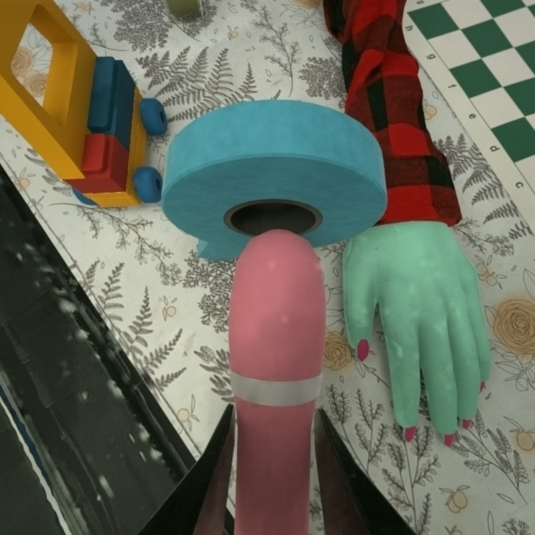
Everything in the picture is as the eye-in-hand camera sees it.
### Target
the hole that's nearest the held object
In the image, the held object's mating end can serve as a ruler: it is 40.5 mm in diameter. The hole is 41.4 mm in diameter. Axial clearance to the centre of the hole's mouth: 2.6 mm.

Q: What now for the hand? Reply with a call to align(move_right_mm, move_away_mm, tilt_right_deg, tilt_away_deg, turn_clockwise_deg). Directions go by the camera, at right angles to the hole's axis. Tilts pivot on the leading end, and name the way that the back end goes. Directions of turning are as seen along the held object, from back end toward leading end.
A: align(-3.2, -6.7, 2, -7, 0)
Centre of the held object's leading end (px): (279, 232)
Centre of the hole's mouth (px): (272, 222)
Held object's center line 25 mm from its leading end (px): (278, 281)
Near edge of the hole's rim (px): (272, 202)
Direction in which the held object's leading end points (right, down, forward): [0.03, -0.99, 0.10]
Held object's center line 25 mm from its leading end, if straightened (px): (279, 280)
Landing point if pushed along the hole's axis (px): (279, 227)
